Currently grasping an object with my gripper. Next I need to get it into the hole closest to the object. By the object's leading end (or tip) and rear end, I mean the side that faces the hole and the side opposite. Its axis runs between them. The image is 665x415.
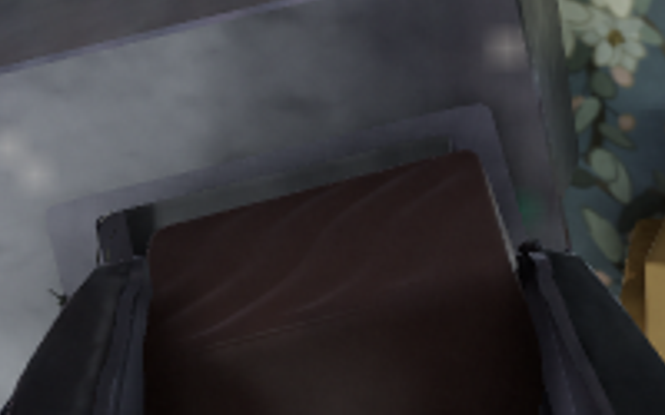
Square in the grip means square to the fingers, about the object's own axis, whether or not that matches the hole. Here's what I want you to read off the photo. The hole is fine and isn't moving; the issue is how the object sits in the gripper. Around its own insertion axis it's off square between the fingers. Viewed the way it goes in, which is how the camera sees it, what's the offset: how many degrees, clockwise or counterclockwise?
14.4 degrees counterclockwise
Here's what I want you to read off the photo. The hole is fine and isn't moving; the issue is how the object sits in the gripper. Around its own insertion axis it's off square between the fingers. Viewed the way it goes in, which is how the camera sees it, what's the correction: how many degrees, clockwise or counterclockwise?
14.4 degrees clockwise
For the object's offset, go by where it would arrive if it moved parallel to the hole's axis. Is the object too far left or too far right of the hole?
right
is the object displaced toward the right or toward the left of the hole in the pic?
toward the right
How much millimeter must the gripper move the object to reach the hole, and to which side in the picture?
4.0 mm to the left
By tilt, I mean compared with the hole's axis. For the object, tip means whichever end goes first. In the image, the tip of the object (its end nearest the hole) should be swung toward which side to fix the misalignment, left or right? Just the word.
left
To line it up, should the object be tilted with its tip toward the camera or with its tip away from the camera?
Tilt it 3.4° with its tip toward the camera.
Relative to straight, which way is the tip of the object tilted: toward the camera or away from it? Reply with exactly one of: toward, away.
away
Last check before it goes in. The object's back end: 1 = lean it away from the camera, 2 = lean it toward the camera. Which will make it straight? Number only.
1
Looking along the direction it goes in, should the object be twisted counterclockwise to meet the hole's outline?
No.
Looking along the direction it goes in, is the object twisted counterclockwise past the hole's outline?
Yes.
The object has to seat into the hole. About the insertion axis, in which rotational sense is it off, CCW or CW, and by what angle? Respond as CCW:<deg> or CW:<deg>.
CCW:2.6
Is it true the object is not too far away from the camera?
Yes
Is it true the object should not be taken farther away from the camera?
No
